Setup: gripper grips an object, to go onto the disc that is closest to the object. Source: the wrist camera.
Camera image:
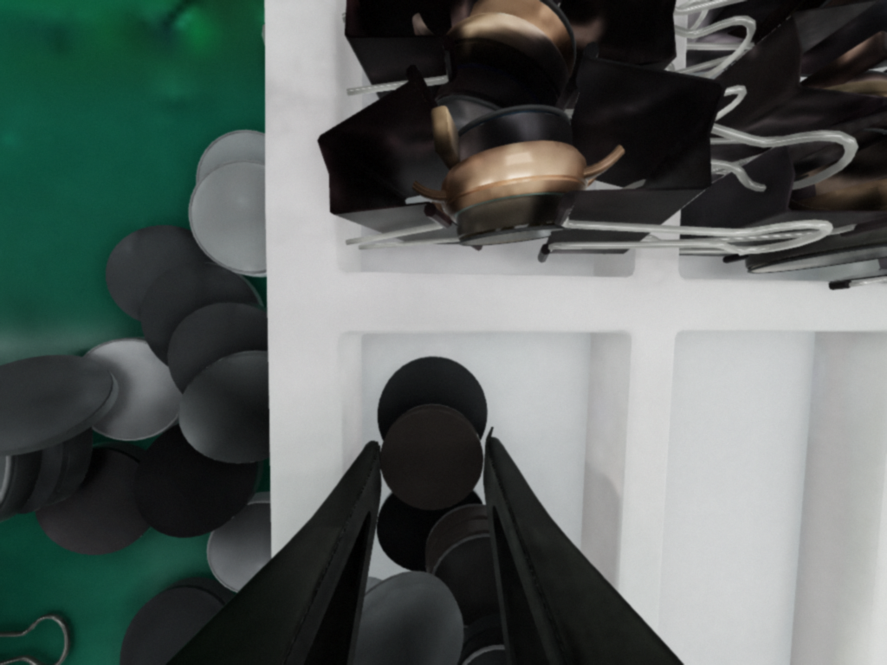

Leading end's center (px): (432, 450)
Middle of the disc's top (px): (434, 414)
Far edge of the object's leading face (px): (439, 496)
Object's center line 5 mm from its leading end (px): (431, 457)
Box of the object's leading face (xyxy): [385, 404, 479, 496]
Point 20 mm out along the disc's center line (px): (438, 437)
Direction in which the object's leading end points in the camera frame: [-0.01, -0.05, 1.00]
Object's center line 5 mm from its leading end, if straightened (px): (433, 457)
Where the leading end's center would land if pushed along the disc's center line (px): (431, 447)
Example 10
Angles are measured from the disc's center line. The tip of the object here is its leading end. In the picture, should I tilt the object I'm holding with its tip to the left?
Yes
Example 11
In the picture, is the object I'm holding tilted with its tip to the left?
No
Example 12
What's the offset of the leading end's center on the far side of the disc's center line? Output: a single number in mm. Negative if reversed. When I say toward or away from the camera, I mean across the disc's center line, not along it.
12.1
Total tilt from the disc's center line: 5°
